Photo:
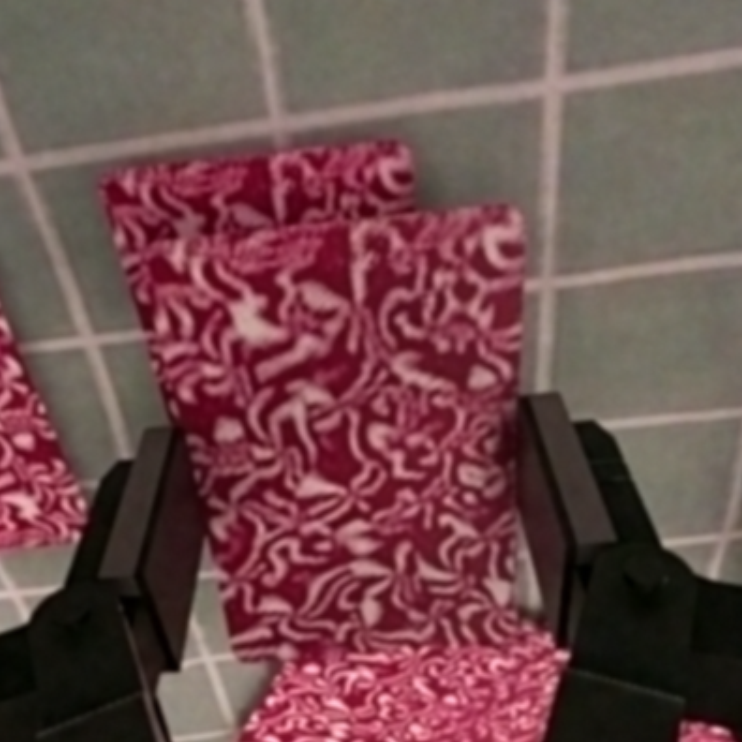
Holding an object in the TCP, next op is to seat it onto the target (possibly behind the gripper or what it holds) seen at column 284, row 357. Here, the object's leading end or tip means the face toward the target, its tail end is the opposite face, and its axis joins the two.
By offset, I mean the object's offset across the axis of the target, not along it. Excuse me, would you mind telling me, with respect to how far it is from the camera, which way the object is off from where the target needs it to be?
Too near the camera
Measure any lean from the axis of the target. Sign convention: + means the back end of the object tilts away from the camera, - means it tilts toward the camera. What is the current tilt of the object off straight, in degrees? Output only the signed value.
-8
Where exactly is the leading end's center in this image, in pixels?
(353, 463)
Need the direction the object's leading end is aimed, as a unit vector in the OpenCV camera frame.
[0.01, -0.54, 0.84]
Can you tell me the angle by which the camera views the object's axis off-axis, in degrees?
33
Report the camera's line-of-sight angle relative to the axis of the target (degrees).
33
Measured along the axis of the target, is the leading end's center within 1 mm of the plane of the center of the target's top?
no
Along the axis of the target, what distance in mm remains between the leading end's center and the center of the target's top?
36.4 mm
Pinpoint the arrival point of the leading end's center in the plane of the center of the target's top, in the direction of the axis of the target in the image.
(349, 350)
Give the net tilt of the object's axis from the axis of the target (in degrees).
8
